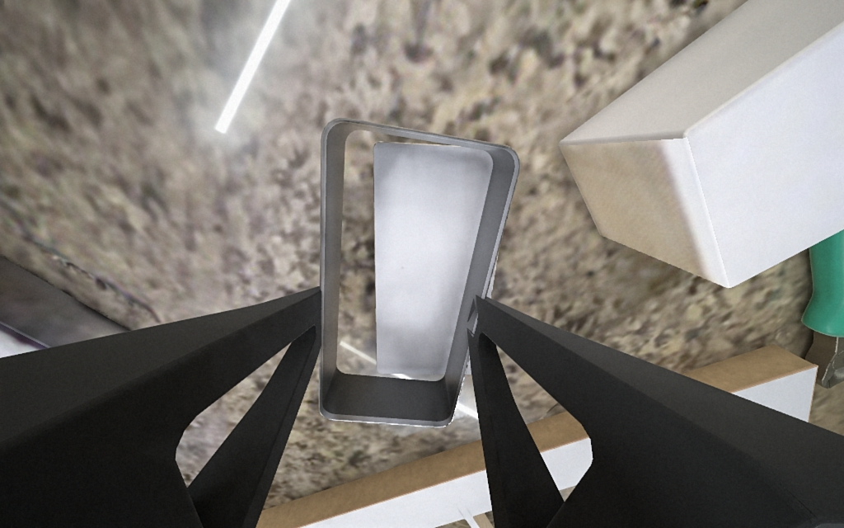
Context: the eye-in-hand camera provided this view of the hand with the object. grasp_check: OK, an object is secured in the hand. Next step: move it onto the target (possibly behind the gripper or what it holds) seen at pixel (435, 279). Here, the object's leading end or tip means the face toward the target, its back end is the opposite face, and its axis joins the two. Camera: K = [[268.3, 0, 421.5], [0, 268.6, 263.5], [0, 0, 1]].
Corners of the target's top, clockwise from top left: (372, 139), (517, 148), (478, 375), (375, 374)
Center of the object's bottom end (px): (403, 279)
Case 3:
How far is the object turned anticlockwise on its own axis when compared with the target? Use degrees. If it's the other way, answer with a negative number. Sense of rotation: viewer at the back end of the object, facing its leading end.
-5
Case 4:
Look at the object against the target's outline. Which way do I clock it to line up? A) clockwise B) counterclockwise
B
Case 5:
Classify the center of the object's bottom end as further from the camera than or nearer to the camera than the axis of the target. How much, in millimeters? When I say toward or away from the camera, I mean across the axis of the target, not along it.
Nearer, 2.3 mm
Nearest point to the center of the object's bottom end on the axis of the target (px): (435, 281)
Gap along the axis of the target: 2.5 mm
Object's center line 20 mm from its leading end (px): (402, 304)
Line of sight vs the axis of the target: 26 degrees
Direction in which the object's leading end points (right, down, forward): [-0.04, -0.37, 0.93]
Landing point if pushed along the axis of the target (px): (404, 276)
